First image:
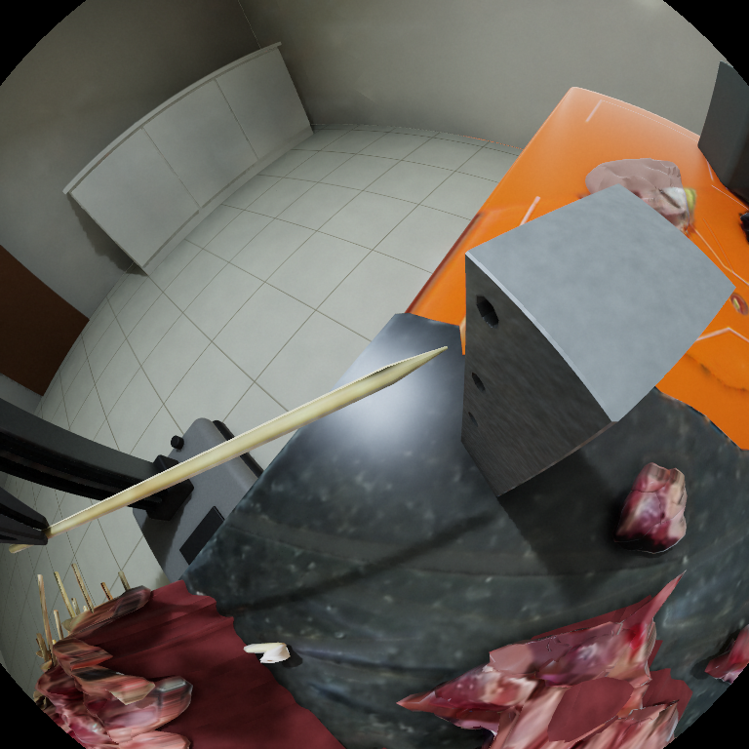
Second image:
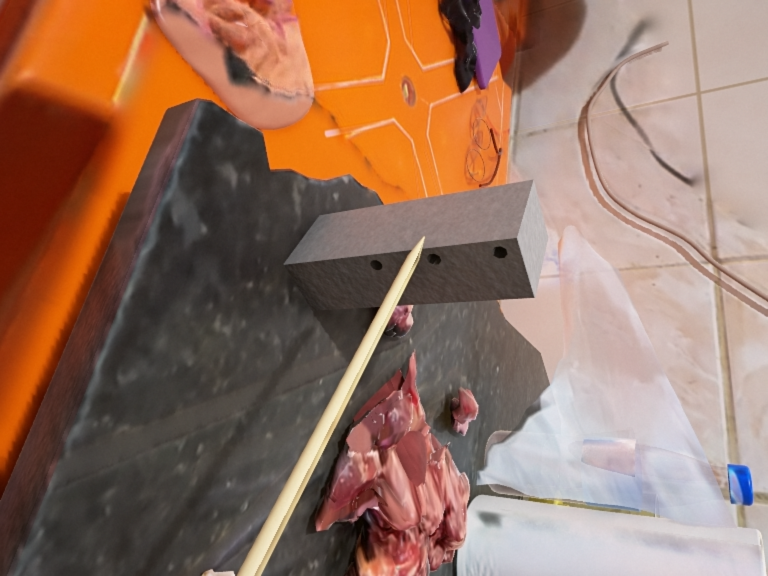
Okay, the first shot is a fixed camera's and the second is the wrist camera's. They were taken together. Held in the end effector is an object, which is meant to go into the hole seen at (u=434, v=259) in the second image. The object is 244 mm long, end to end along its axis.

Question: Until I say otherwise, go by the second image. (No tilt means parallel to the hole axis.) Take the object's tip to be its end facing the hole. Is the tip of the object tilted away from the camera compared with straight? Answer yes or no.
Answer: yes

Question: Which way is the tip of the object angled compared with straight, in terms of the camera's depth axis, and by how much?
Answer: Away from the camera, 4°

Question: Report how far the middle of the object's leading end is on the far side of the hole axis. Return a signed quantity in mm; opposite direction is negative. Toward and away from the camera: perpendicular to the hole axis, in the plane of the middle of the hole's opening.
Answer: -10

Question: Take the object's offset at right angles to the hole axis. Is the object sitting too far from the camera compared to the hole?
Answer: No
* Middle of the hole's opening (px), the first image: (478, 383)
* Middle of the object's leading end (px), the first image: (447, 347)
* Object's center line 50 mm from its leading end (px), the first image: (270, 431)
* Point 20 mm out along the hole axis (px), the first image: (406, 426)
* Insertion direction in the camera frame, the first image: [0.87, -0.50, 0.01]
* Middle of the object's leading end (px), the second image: (424, 237)
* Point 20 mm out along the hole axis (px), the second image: (420, 290)
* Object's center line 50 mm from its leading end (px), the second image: (383, 314)
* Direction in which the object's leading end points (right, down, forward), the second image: [0.33, -0.60, 0.73]
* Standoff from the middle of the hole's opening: 1 mm
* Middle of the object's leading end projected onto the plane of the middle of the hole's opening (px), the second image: (424, 235)
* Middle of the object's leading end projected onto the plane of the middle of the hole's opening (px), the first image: (450, 345)
